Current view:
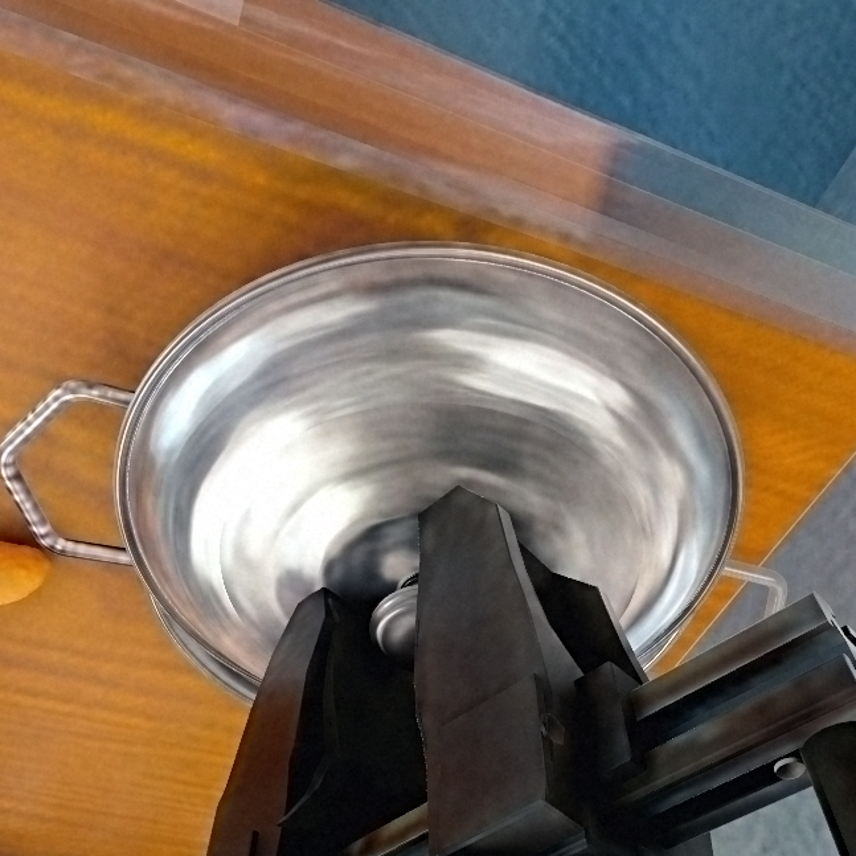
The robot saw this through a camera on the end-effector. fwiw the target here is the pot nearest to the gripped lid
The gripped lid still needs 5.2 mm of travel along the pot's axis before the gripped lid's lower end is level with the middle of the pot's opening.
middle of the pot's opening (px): [429, 586]
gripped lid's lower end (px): [433, 522]
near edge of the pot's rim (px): [423, 344]
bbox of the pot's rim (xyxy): [149, 347, 705, 743]
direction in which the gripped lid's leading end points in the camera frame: [-0.01, -0.66, 0.75]
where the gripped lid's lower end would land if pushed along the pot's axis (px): [433, 501]
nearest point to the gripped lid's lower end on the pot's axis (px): [429, 607]
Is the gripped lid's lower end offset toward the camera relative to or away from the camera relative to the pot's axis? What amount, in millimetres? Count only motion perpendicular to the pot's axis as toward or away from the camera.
toward, 20 mm
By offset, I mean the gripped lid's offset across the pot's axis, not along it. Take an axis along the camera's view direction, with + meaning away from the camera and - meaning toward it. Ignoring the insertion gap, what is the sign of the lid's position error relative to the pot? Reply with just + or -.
-
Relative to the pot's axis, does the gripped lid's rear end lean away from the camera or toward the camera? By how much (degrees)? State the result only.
0°
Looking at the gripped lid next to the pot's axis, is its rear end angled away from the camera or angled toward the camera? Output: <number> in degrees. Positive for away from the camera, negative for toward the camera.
0
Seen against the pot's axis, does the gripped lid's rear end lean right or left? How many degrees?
left, 1°
